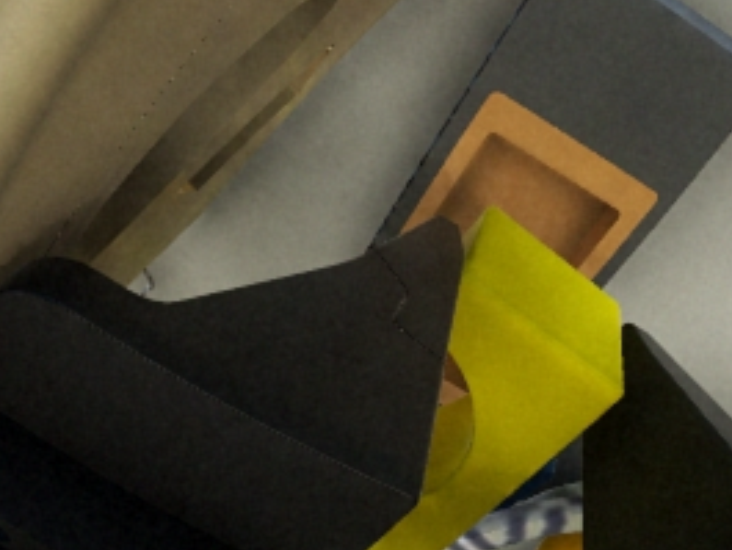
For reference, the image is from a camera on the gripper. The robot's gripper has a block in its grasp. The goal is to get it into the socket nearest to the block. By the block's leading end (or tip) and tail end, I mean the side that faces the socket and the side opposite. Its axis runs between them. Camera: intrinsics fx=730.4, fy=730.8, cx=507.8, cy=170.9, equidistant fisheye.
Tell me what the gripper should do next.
Tilt the block's tail end 9° away from the camera, pivoting on its leading end. Turn it 6° counterclockwise, as seen from its tail end. Then push it straight in.
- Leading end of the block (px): [453, 365]
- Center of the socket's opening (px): [479, 277]
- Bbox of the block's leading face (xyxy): [309, 200, 622, 492]
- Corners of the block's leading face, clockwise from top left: [491, 200], [622, 303], [425, 492], [309, 411]
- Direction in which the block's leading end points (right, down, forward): [0.09, -0.28, 0.96]
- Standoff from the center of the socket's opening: 30.9 mm
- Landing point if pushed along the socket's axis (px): [480, 277]
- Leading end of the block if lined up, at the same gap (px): [452, 364]
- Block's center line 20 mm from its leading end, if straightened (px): [431, 438]
